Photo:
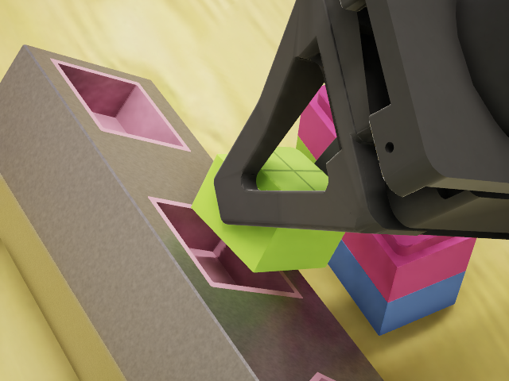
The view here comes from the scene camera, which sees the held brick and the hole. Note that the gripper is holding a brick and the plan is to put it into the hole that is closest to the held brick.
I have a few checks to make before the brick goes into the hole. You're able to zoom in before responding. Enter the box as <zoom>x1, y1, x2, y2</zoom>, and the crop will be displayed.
<zoom>90, 81, 390, 381</zoom>
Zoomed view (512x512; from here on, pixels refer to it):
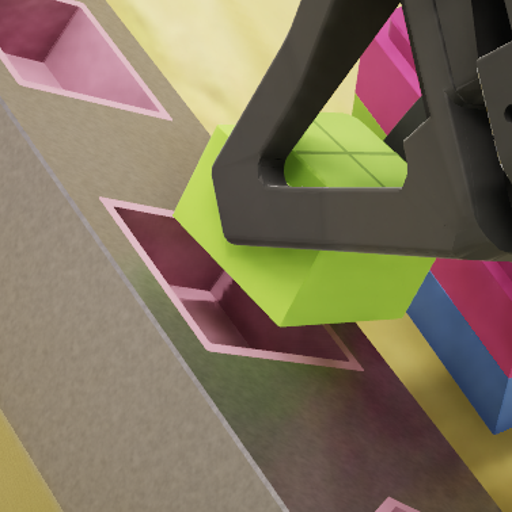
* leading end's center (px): [288, 266]
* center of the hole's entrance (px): [232, 284]
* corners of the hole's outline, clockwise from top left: [112, 206], [252, 232], [350, 362], [210, 343]
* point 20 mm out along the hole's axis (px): [295, 197]
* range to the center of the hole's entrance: 38.0 cm
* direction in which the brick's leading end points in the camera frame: [-0.42, 0.81, 0.40]
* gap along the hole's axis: 6.0 mm
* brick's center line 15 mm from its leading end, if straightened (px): [335, 202]
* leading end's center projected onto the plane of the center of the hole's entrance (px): [269, 292]

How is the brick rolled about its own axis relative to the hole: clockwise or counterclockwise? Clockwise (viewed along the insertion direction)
counterclockwise

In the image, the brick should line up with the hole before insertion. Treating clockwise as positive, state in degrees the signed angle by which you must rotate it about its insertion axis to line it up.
+5°

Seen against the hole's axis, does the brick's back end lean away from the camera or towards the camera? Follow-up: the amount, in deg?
towards, 3 degrees

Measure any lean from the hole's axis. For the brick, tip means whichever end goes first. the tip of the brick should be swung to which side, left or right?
left

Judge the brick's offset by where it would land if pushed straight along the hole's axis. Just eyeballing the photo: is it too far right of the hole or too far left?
It's too far right.

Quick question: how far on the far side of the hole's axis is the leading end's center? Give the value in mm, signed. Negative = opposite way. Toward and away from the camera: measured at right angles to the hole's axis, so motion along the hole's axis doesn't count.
6.7

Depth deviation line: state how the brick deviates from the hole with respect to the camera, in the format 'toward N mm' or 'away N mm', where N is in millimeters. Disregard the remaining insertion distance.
away 6.7 mm

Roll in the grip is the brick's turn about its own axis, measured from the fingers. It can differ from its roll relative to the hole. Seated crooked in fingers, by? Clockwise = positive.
-5°

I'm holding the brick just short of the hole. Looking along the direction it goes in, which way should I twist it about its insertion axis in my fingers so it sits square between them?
Clockwise
